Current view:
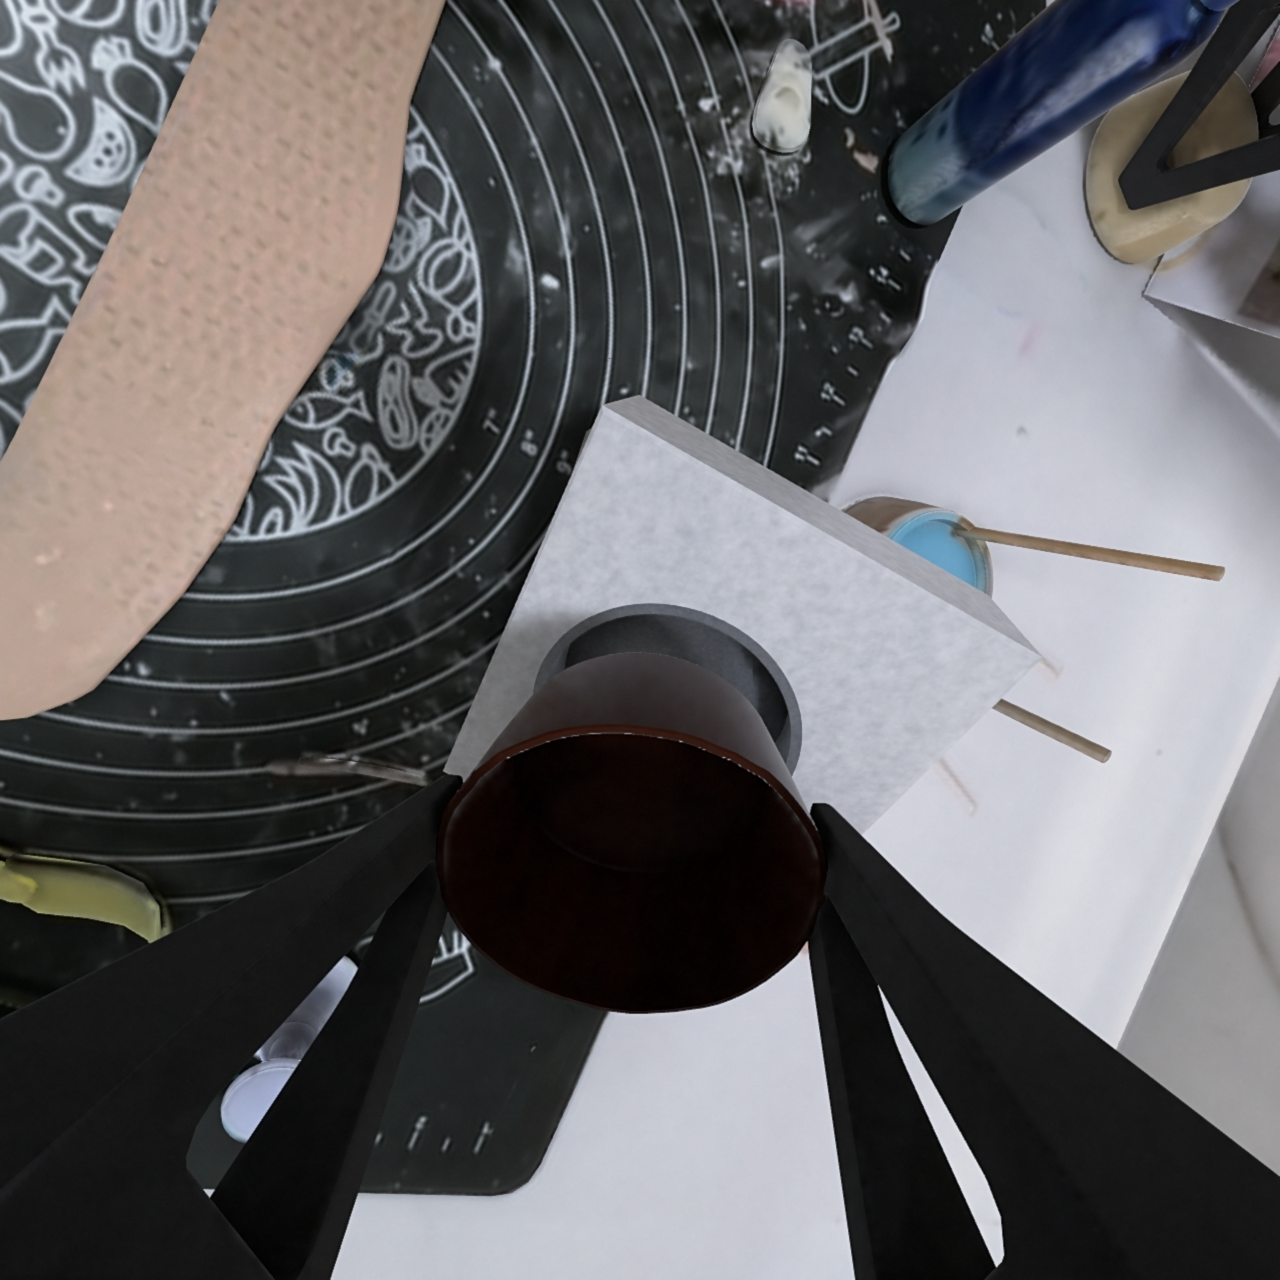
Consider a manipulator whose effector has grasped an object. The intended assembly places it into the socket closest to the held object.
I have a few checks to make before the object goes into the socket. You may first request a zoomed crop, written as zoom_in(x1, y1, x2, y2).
zoom_in(420, 430, 940, 950)
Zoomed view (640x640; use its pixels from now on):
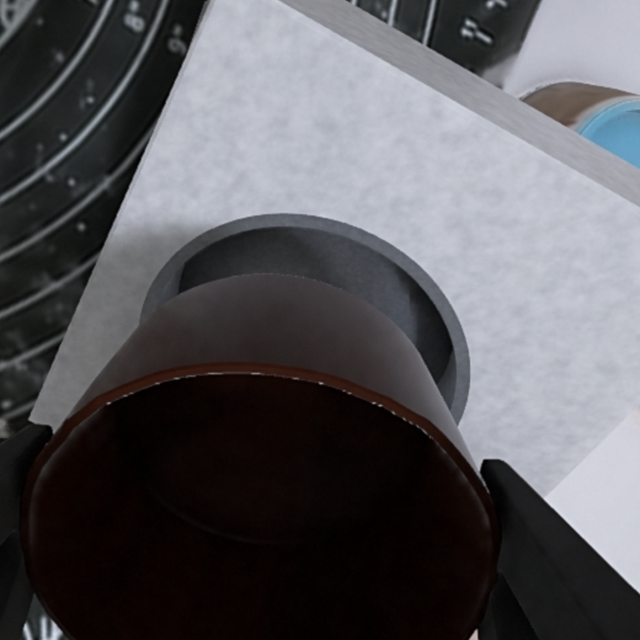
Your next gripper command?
Swing the object's rear end 8° to the left and 2° away from the viewer, pivoting on its leading end. Shift the object 2 mm to the right and 4 mm away from the viewer. Then slide it straight in.
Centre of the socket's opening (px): [296, 369]
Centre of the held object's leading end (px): [271, 415]
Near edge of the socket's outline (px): [341, 235]
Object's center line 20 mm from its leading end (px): [262, 500]
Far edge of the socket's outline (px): [260, 479]
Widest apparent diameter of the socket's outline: 312 px
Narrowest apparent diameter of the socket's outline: 256 px
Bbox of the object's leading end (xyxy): [110, 271, 435, 535]
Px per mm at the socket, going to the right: 5.1
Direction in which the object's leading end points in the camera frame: [0.07, -0.43, 0.90]
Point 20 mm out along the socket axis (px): [276, 433]
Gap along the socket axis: 20 mm
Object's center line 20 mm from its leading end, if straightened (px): [243, 498]
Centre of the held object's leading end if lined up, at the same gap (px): [276, 434]
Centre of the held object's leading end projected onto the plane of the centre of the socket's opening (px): [292, 352]
